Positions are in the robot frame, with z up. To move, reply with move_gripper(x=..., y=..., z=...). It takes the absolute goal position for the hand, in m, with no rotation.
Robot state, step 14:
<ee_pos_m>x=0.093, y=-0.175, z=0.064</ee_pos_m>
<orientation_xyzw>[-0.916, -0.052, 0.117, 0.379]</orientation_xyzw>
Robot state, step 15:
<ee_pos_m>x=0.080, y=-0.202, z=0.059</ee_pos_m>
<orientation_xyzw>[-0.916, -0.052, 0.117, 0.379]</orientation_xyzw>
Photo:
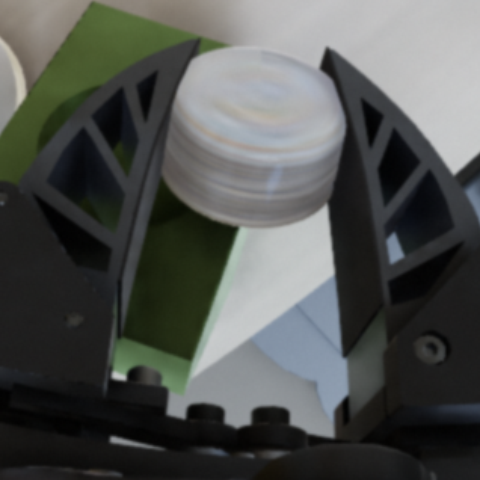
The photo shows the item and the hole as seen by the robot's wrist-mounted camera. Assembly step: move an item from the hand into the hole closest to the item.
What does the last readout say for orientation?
[-0.916, -0.052, 0.117, 0.379]
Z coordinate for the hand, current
0.059 m
